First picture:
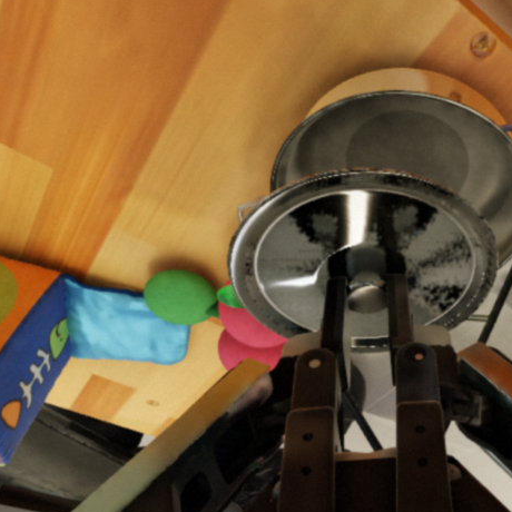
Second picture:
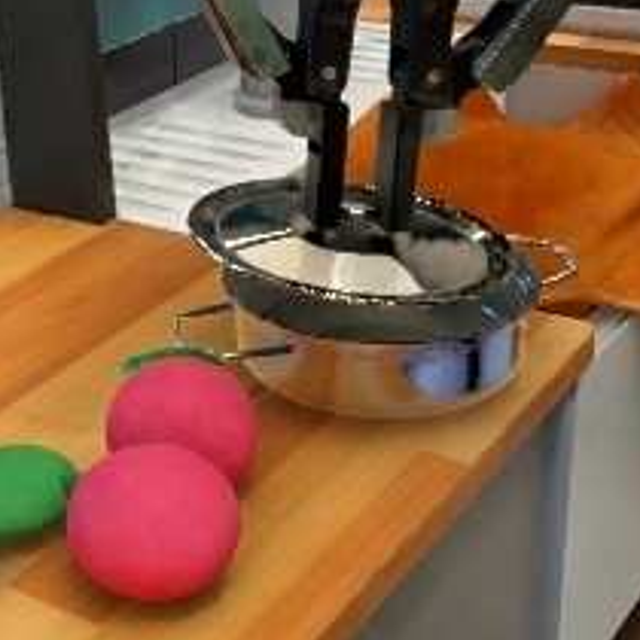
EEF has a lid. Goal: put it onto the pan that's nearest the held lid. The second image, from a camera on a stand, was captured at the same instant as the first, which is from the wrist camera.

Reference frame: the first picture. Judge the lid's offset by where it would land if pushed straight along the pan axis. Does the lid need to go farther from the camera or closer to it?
Closer to the camera, by 16.4 mm.

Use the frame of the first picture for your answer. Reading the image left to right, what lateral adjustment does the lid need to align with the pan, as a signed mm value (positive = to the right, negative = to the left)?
+10.8 mm

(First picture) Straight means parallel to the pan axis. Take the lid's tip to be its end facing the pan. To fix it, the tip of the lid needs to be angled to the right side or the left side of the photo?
It needs to be angled to the right side.

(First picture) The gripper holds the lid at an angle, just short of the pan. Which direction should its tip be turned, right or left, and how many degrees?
Right, 7 degrees
